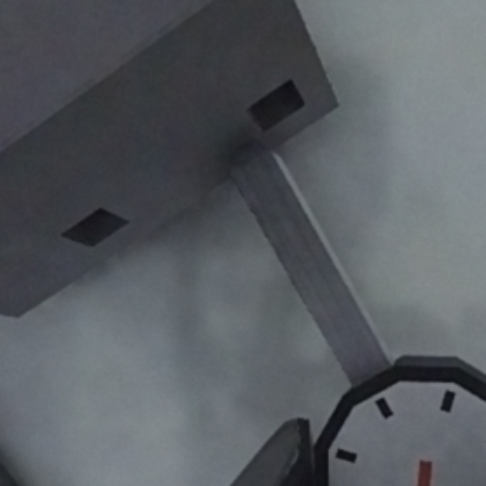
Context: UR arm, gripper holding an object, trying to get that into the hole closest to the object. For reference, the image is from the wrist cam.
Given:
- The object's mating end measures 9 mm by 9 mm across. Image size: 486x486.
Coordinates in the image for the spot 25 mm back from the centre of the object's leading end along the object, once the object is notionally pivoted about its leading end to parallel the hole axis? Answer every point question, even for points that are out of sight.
(310,261)
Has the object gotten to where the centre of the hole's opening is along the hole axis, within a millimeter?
yes
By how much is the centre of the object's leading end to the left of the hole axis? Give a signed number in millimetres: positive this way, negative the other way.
8.7
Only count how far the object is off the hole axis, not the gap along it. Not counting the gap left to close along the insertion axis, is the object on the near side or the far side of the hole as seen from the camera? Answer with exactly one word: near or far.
far
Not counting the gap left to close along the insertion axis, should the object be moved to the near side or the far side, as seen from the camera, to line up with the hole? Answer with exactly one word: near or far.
near
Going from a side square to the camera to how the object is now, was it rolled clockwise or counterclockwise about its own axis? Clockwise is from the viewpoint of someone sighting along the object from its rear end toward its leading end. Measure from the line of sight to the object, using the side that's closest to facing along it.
counterclockwise
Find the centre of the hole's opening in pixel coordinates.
(276,107)
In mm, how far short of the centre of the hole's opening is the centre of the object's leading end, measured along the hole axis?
0.5 mm
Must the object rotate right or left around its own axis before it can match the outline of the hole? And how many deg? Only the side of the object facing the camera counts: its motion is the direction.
3.0° right
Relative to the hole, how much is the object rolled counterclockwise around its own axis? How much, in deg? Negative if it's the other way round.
3.0
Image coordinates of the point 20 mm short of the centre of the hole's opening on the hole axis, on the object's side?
(330,203)
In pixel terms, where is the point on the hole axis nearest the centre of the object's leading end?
(277,109)
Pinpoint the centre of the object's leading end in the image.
(245,147)
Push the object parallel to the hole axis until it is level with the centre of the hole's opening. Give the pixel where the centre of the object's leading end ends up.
(244,145)
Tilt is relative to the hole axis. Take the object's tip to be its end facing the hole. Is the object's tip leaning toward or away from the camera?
It's leaning toward the camera.
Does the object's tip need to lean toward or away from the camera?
It needs to lean away from the camera.
